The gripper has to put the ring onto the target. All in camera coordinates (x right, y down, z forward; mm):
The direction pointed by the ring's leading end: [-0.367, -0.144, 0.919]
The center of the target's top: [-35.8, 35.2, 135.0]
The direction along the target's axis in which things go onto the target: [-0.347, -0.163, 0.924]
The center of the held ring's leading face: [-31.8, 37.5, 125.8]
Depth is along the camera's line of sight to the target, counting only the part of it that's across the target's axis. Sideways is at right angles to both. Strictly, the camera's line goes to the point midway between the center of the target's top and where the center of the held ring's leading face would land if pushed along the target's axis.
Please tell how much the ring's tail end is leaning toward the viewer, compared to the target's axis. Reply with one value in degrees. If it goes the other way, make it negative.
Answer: 1
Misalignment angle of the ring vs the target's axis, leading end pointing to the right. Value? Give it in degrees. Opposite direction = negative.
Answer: -1
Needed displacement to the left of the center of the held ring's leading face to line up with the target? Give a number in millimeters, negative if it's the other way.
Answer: 0.3
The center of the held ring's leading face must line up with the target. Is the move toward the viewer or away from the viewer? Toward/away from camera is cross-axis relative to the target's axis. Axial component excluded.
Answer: toward
